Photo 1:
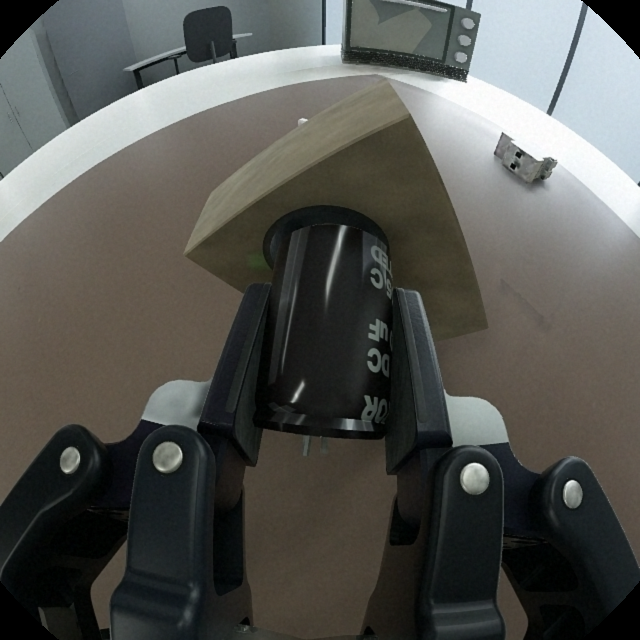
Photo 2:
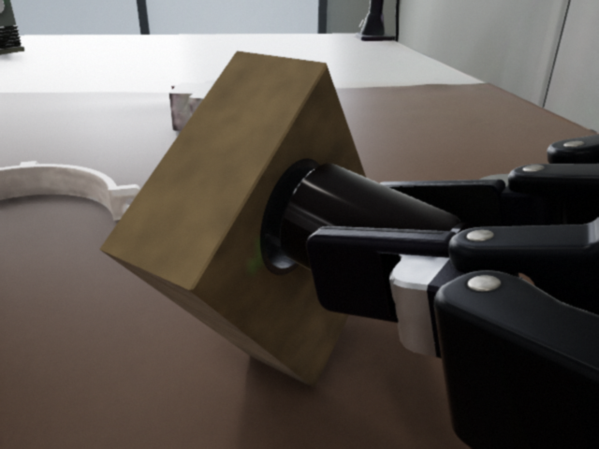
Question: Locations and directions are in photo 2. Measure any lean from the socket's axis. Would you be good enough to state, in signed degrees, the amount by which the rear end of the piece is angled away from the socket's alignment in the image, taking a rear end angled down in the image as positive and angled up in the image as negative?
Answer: +8.2°
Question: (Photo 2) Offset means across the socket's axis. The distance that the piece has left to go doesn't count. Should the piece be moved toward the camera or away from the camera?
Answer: toward the camera
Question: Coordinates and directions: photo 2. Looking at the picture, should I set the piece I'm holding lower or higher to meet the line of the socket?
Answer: lower
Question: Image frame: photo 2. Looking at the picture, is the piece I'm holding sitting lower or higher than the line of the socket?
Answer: higher
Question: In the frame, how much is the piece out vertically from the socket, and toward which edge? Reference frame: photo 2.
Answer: 3 mm, toward the top edge
